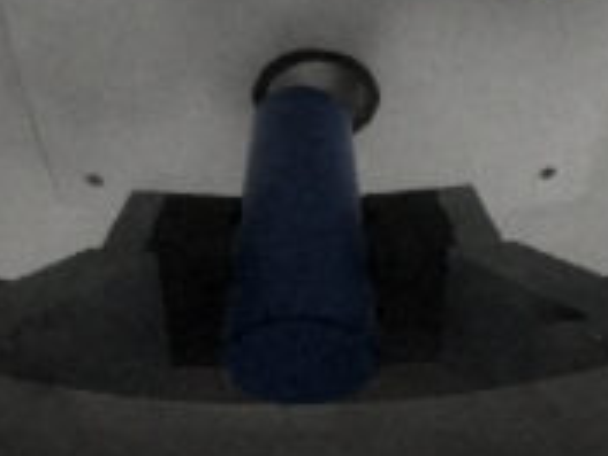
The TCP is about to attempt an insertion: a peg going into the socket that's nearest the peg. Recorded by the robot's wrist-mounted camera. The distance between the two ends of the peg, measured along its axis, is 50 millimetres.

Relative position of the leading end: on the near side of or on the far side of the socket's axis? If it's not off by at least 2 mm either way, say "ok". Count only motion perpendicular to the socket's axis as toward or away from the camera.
ok
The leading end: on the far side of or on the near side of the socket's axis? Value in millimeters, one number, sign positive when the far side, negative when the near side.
-1.0
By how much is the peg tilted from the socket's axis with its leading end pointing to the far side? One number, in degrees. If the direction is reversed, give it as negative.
11
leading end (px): [301, 126]
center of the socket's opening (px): [316, 100]
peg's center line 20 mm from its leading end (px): [301, 200]
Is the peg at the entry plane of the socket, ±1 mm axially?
no
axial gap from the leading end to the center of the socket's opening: 8.2 mm
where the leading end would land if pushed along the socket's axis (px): [301, 95]
